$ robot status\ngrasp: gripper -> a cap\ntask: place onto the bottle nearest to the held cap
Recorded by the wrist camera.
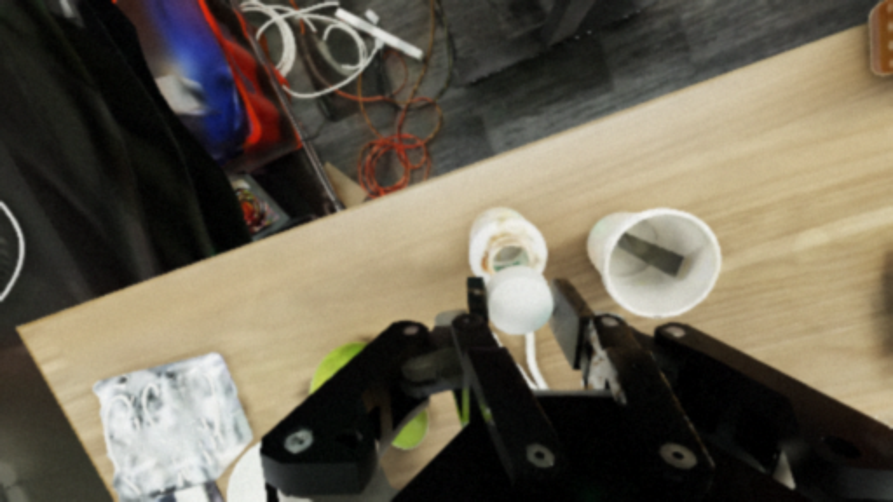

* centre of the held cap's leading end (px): [516, 294]
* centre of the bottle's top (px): [511, 264]
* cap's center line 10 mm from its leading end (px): [519, 306]
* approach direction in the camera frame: [0.07, -0.20, 0.98]
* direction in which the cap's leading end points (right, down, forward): [0.02, -0.38, 0.93]
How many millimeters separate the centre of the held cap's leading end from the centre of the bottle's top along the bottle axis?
Unclear from nearly end-on: probably 27 to 48 mm. A look from the side would help.
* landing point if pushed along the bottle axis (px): [510, 276]
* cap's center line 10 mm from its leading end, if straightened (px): [518, 301]
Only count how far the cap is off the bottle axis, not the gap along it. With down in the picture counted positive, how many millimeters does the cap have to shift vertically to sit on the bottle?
-6 mm
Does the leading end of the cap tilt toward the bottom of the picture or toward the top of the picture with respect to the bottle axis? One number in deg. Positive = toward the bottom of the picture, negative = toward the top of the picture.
-10.8
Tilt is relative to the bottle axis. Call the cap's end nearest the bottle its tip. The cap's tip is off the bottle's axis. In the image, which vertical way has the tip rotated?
Up
